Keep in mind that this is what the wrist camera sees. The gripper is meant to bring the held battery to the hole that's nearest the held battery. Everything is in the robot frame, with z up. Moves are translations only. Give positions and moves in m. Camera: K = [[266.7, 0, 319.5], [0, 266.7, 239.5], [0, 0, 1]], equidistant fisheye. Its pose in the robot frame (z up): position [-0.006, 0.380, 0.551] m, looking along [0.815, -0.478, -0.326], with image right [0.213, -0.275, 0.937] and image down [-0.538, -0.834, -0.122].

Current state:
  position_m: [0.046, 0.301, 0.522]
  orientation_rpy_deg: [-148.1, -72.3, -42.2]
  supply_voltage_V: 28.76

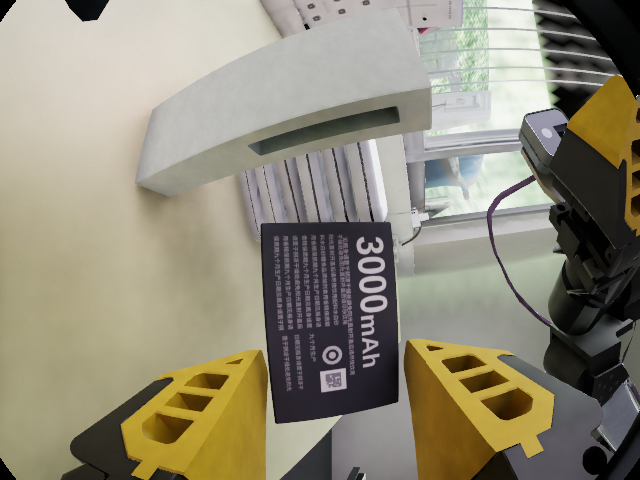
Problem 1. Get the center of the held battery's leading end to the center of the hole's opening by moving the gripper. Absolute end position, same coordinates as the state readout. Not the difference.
[0.048, 0.333, 0.528]
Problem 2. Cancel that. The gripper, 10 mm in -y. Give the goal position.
[0.046, 0.291, 0.522]
